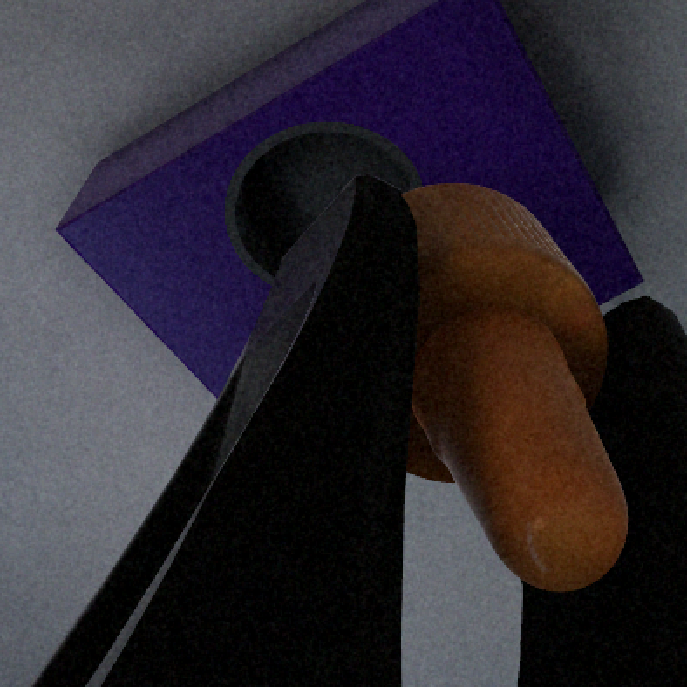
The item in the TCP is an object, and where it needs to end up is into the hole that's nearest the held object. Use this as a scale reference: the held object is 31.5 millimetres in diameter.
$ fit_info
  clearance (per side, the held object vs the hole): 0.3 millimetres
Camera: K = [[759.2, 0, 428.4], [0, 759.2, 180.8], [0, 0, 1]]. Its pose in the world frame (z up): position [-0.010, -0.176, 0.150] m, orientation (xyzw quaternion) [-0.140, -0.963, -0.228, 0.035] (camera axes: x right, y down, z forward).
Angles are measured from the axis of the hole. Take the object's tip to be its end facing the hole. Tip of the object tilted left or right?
Left
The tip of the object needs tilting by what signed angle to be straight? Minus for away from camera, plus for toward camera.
+6°
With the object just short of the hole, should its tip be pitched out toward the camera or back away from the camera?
Out toward the camera
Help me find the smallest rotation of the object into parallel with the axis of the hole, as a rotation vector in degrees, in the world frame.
[-5, 6, 0]
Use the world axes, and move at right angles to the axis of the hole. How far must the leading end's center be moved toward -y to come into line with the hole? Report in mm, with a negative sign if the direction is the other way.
-3.0
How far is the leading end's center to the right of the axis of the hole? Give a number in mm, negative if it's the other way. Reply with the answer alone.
15.8
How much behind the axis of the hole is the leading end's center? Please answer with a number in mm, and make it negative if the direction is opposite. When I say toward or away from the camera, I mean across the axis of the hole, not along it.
-5.8
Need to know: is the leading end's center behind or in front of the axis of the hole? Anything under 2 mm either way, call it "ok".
in front
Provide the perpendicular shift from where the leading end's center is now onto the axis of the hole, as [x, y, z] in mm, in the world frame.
[16.6, 3.0, 0.0]
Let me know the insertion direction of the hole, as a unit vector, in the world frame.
[0.00, 0.00, -1.00]
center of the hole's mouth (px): [327, 215]
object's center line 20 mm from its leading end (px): [485, 375]
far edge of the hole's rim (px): [339, 289]
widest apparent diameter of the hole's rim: 181 px
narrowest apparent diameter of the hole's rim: 158 px
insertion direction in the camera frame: [-0.13, -0.43, 0.89]
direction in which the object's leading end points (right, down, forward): [-0.21, -0.31, 0.93]
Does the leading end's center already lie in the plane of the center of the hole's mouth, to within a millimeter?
no
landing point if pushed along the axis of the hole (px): [412, 174]
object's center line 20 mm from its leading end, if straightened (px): [470, 395]
